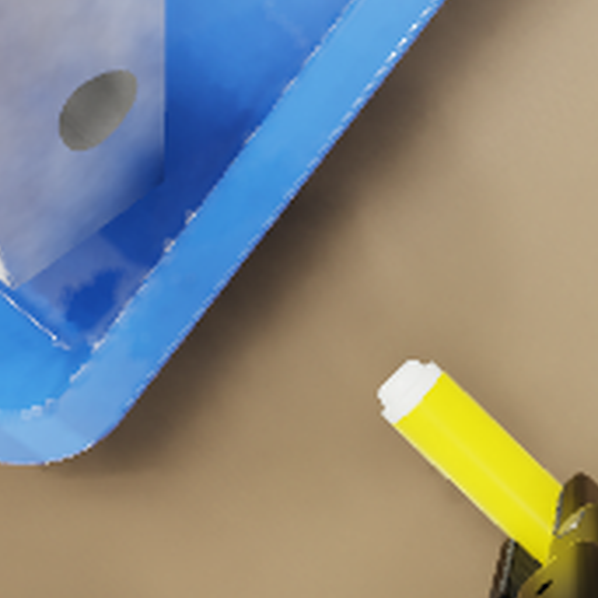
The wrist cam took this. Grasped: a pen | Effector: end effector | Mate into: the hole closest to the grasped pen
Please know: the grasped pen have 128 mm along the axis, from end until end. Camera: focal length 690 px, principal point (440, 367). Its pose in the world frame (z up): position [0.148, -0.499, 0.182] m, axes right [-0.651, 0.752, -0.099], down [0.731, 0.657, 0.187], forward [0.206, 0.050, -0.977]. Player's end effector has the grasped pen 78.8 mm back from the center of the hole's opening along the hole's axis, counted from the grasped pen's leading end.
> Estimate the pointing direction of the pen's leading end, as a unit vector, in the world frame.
[-0.06, -1.00, 0.05]

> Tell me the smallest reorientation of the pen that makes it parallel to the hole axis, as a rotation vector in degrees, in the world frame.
[3, 0, 3]

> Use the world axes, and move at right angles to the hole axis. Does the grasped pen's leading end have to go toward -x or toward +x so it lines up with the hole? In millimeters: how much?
-x, 1.8 mm

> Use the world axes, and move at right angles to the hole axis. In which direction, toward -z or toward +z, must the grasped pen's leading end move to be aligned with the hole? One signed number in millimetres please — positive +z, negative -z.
1.3

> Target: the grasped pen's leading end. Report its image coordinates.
(393, 376)

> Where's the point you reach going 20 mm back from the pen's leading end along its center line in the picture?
(462, 441)

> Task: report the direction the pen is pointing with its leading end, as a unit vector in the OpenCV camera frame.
[-0.72, -0.69, -0.11]

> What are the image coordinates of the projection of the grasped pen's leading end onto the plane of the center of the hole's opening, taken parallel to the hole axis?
(97, 119)

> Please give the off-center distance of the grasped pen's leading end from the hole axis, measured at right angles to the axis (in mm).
2.2 mm
